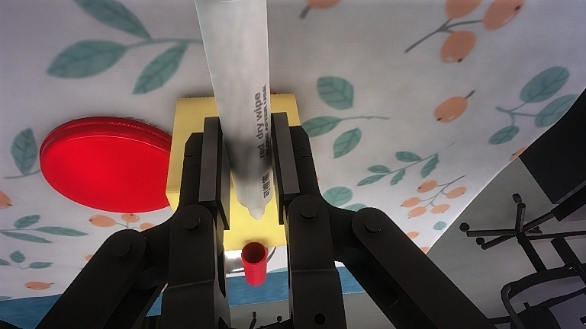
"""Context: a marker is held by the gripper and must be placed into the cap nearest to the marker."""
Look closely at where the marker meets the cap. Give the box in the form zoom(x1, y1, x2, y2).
zoom(210, 190, 310, 290)
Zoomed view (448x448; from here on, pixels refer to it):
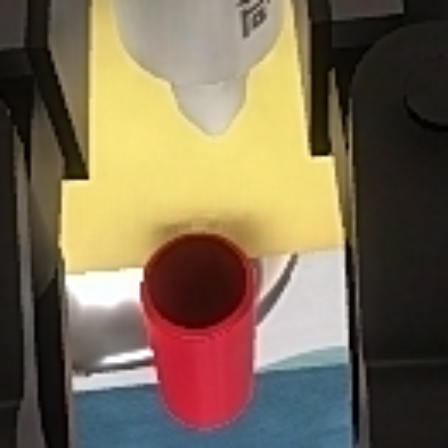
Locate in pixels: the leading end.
(215, 126)
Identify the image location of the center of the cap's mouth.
(197, 281)
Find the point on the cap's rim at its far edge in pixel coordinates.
(194, 236)
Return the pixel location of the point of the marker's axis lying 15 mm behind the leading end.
(207, 64)
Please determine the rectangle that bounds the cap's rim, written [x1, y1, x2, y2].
[148, 236, 246, 328]
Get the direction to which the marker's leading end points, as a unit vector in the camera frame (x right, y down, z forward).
[-0.03, 0.59, 0.81]
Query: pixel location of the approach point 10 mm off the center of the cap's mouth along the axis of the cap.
(194, 249)
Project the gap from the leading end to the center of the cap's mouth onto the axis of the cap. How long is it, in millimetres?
34 mm
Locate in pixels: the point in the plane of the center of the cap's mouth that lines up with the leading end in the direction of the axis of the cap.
(222, 252)
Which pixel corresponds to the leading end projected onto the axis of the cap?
(185, 158)
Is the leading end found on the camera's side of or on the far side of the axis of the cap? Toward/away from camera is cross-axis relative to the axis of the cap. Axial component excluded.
Far side
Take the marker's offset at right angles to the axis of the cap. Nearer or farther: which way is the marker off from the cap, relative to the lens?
Farther
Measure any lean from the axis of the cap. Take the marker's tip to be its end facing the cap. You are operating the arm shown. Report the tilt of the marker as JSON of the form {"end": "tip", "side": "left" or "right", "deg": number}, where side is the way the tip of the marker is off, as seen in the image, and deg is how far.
{"end": "tip", "side": "right", "deg": 2}
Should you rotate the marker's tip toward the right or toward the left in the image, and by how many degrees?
Toward the left, 2°
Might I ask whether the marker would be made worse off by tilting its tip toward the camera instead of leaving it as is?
No
